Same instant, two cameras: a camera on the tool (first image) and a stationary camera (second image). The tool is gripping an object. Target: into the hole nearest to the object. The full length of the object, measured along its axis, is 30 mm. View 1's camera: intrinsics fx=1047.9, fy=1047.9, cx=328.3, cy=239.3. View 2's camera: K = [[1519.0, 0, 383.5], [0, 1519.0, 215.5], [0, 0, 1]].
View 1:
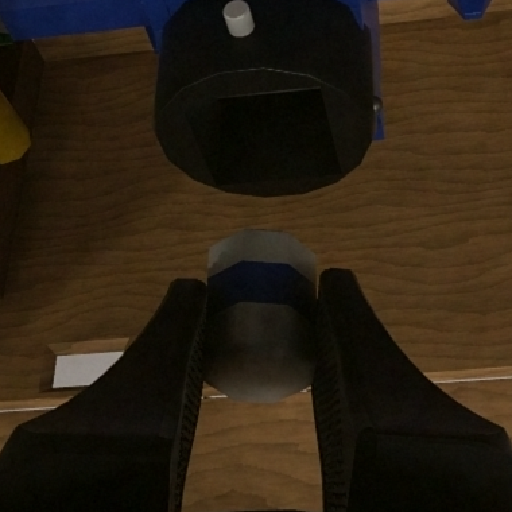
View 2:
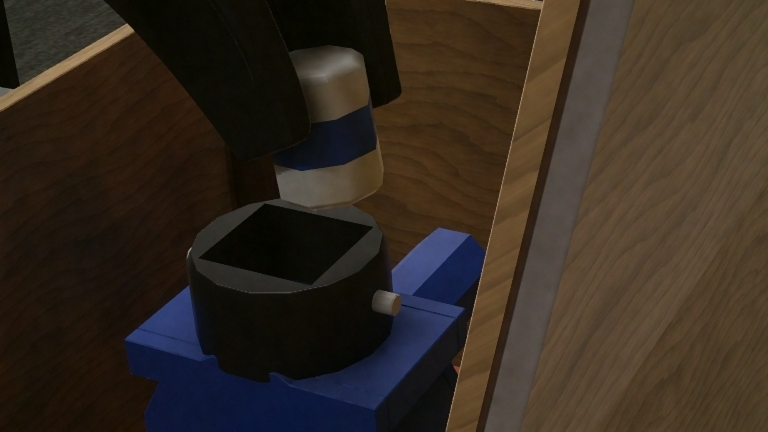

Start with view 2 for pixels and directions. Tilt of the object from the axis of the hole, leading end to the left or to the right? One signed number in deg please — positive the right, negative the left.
6
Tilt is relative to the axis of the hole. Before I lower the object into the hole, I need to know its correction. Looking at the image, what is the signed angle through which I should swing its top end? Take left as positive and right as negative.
-6°
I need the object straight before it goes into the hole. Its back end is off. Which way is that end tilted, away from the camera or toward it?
Away from the camera.
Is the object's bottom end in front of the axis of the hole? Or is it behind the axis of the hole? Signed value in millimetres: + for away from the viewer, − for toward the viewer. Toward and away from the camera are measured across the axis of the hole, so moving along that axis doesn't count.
-12
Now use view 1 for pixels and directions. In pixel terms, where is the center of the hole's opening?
x=264, y=139
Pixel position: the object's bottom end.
x=261, y=256
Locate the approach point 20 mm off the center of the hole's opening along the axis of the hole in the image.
x=261, y=221
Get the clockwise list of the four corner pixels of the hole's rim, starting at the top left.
x=178, y=100, x=320, y=85, x=342, y=174, x=215, y=185
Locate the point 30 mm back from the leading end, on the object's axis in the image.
x=258, y=378
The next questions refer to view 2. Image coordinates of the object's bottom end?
x=334, y=191
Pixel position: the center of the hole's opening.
x=286, y=242
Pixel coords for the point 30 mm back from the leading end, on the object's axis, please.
x=308, y=60
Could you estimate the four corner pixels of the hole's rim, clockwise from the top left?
x=197, y=258, x=264, y=203, x=374, y=226, x=311, y=286
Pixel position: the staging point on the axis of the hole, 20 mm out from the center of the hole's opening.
x=278, y=164
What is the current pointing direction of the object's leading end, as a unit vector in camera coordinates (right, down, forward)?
[0.17, 0.91, 0.38]
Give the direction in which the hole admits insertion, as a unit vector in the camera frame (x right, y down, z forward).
[0.06, 0.87, 0.48]
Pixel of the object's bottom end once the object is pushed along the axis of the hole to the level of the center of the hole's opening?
x=341, y=264
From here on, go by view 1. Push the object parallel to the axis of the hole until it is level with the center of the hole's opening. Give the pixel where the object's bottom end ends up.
x=263, y=185
